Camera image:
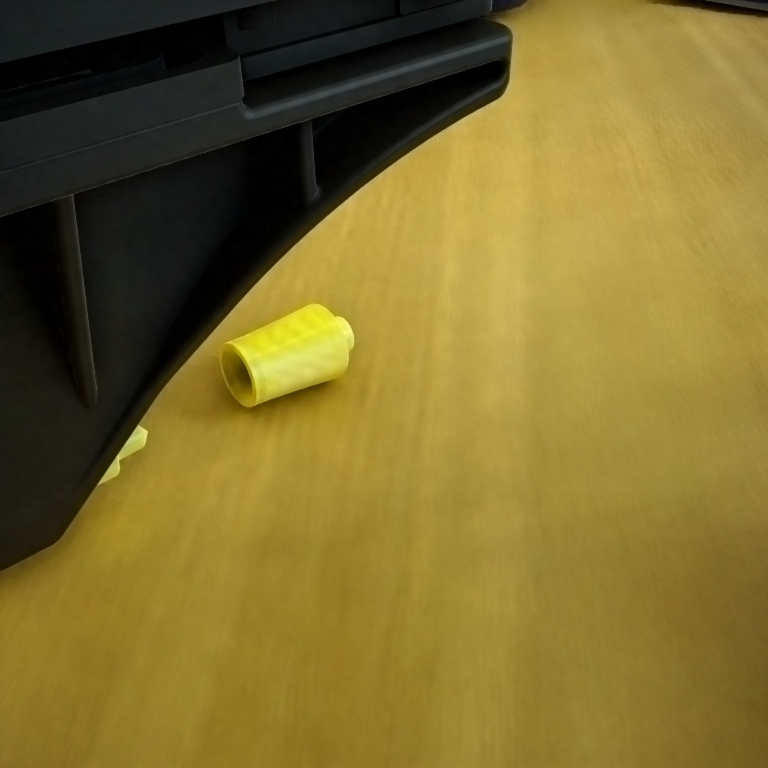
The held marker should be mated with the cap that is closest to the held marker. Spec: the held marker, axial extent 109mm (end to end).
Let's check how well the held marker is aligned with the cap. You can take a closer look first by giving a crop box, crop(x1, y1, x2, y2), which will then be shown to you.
crop(70, 250, 340, 520)
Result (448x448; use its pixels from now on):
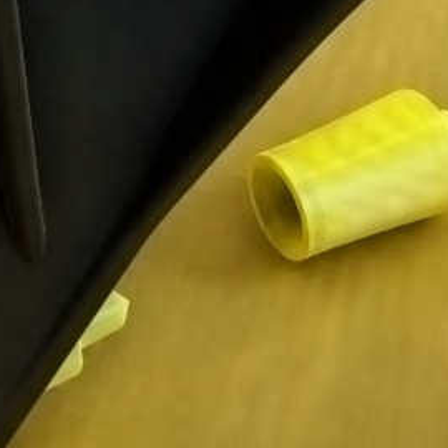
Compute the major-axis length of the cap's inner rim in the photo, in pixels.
93 px
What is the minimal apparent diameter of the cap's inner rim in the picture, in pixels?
37 px
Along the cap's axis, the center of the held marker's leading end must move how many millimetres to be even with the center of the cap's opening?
26 mm
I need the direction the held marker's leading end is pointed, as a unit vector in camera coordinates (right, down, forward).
[0.76, -0.35, 0.56]
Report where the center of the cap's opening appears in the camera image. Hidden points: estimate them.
(277, 208)
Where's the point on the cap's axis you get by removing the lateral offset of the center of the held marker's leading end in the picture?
(101, 278)
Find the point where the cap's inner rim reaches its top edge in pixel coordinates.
(259, 165)
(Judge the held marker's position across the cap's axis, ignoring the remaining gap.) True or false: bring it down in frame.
False
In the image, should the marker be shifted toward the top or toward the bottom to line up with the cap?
Toward the top
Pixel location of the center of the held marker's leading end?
(129, 300)
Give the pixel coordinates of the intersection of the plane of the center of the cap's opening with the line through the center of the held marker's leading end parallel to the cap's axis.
(308, 226)
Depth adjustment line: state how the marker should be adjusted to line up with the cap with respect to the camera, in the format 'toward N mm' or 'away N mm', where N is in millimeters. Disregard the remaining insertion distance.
away 7 mm
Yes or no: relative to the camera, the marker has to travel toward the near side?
No
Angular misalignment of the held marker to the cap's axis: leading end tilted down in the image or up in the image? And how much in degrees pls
down, 0.1°
